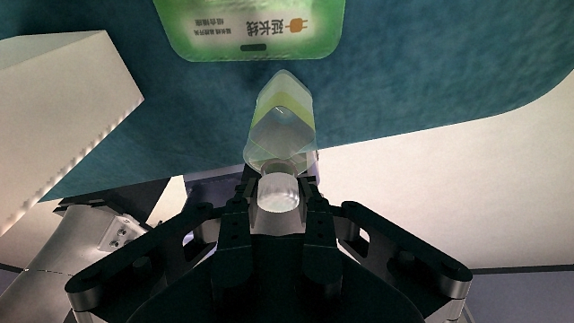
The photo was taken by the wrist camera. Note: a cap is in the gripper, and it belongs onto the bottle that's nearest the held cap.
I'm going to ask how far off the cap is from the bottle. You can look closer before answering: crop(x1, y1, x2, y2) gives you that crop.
crop(230, 140, 330, 240)
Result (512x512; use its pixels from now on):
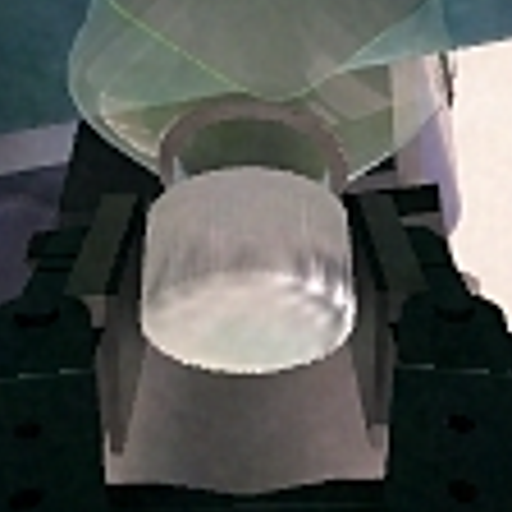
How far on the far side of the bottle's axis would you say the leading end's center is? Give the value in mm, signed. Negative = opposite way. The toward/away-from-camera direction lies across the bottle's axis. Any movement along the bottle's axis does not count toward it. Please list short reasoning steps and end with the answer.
Leading end at (248, 227), bottle at (252, 172)
Gap along the axis ≈ 11.5 mm
Pushed straight on, it lands at (252, 171)
Its miss has a component of 0.8 px to the near side
Scale that way ≈ 3.93 px/mm
Offset = 0.8 / 3.93 = 0.2 mm
=> -0.2
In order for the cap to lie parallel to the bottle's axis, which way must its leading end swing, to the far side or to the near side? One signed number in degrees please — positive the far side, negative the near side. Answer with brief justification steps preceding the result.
If it were straight, the cap would be seen about 53° from end-on
It's seen about 57° from end-on
Its back end leans 57 - 53 = 4° to the far side, so its leading end points to the near side
=> 4
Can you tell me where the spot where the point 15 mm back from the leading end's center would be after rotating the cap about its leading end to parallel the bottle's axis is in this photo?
(242, 308)
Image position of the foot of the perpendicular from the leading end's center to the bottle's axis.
(248, 227)
